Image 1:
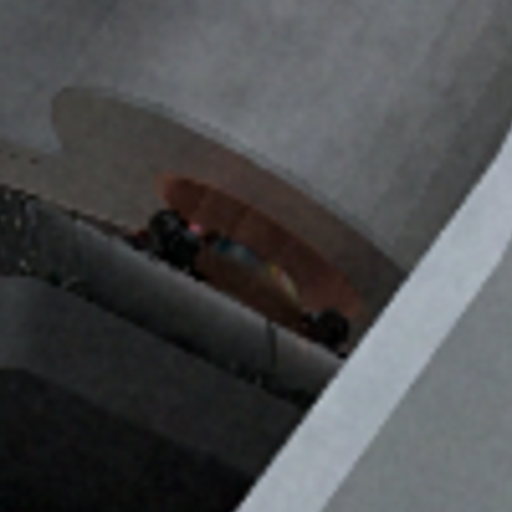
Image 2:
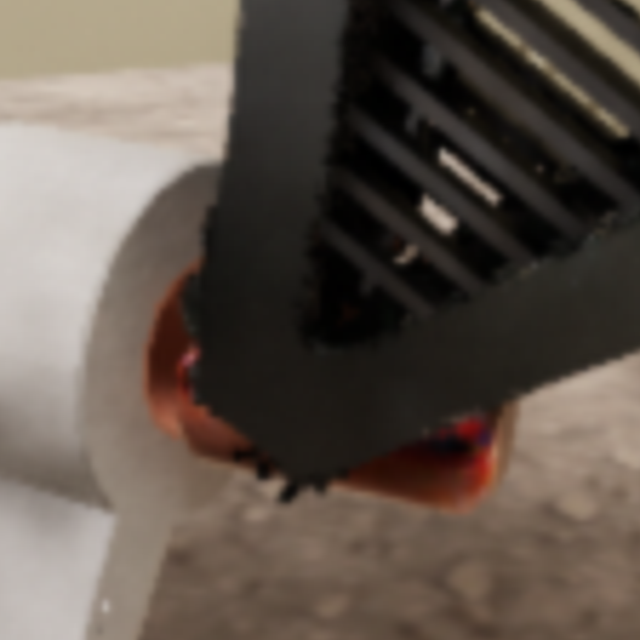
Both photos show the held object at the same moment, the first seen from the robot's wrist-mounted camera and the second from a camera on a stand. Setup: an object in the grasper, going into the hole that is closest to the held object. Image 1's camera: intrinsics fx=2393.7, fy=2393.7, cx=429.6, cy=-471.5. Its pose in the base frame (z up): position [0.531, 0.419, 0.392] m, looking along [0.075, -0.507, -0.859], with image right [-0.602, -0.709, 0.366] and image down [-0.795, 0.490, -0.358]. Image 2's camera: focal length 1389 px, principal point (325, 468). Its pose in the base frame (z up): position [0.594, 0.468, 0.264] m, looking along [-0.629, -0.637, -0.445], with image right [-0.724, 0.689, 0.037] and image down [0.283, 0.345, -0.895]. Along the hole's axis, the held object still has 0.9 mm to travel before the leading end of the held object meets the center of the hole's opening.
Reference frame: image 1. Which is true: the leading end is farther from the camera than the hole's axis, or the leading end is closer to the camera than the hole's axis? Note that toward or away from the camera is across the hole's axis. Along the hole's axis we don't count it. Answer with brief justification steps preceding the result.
Image 1: leading end at (227, 252), hole at (259, 248)
Image 2: leading end at (198, 385), hole at (197, 349)
Let g be the gap along the axis, d the offset away from image 1's camera, and s the offset to the right in image 1
s ≈ -2.0 mm
In image 1 it looks 1.6 mm out along the axis: 0.97 g + 0.25 d = 1.6
In image 2 it looks 3.7 mm across the axis (down is positive): 0.8 d - 0.6 s = 3.7
Solving: g = 0.8 mm, d = 3.1 mm
Final answer: Farther

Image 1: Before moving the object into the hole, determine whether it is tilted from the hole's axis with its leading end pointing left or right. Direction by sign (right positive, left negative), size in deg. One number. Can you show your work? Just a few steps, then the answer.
Leading end at (227, 252)
10 mm back along its center line: (171, 376)
If it were straight, that would be at (155, 366)
The difference has a component of 18.6 px right
At about 13.27 px/mm, that's 18.6 / 13.27 = 1.4 mm
Its back end leans asin(1.4 / 10) = 8° that way, so its leading end points left
Final answer: -8

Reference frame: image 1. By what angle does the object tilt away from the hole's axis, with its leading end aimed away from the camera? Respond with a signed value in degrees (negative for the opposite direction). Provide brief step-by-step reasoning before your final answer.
If it were straight, the object would be seen about 76° from end-on
It's seen about 79° from end-on
Its back end leans 79 - 76 = 3° farther from the camera, so its leading end points closer to the camera
Final answer: -3

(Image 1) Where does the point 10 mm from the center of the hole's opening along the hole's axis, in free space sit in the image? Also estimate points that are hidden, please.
(188, 363)

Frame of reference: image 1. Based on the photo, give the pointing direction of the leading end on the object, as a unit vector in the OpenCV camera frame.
[0.38, -0.79, 0.48]

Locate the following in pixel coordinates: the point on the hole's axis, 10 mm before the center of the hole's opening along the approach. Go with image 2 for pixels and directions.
(280, 369)

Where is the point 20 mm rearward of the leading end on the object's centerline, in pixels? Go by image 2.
(378, 421)

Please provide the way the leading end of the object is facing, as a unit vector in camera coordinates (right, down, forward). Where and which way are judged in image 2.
[-0.93, -0.20, 0.29]

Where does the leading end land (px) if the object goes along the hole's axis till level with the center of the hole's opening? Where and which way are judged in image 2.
(191, 383)

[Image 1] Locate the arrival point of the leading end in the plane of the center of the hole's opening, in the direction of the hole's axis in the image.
(233, 243)

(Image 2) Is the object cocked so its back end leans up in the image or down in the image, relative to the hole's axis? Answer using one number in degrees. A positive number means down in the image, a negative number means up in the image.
-3

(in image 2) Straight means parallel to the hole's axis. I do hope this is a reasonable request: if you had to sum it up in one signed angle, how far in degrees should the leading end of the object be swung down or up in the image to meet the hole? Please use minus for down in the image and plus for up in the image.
+3°
